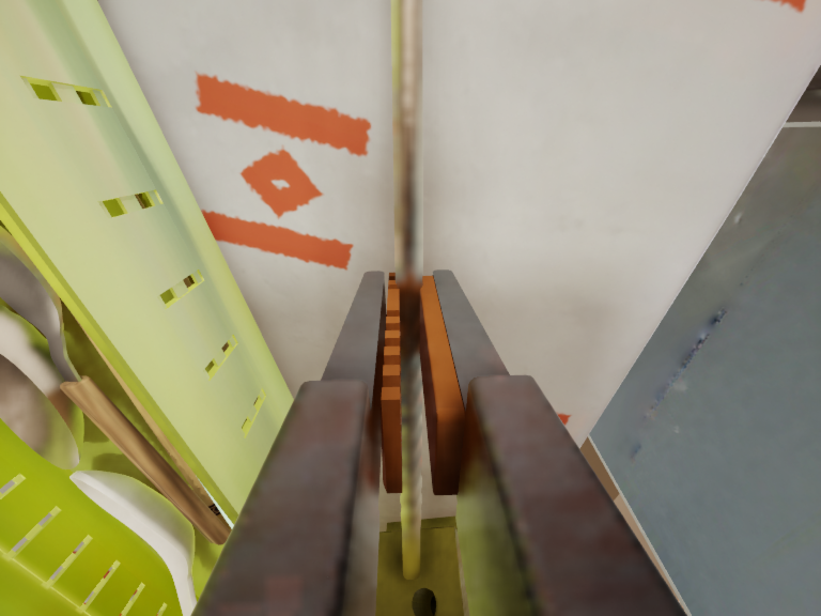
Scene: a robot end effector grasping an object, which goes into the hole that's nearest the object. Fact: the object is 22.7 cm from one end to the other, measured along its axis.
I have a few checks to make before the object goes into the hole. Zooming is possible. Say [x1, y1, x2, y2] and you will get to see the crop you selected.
[350, 476, 490, 616]
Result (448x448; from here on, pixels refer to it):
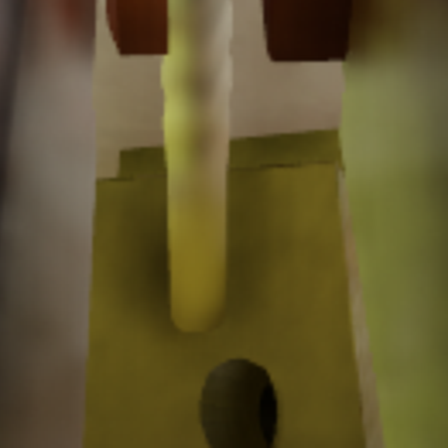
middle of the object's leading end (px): (198, 305)
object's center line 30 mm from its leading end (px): (197, 99)
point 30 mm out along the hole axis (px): (171, 402)
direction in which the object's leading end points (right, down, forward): [0.00, 0.91, 0.42]
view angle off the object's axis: 27.1°
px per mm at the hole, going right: 10.6
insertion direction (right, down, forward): [0.20, 0.66, 0.73]
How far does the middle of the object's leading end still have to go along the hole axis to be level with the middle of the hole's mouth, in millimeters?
Hard to tell from nearly end-on: roughly 0 to 11 mm. A side view would settle it.
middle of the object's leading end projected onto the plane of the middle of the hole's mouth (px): (204, 308)
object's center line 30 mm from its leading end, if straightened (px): (121, 270)
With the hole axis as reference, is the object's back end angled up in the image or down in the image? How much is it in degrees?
up, 23.0°
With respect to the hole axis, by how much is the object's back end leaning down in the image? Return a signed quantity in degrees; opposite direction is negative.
-23.0
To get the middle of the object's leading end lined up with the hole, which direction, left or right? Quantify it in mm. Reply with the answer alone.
right, 3.2 mm
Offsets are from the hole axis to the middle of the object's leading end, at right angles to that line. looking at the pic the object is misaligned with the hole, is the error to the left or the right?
to the left
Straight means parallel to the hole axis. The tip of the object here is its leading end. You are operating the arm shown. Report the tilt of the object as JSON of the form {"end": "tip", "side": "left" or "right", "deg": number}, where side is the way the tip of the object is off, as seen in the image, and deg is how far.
{"end": "tip", "side": "left", "deg": 10.1}
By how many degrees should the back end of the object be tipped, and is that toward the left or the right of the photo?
10.1°, toward the left.
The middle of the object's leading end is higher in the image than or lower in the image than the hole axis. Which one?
higher
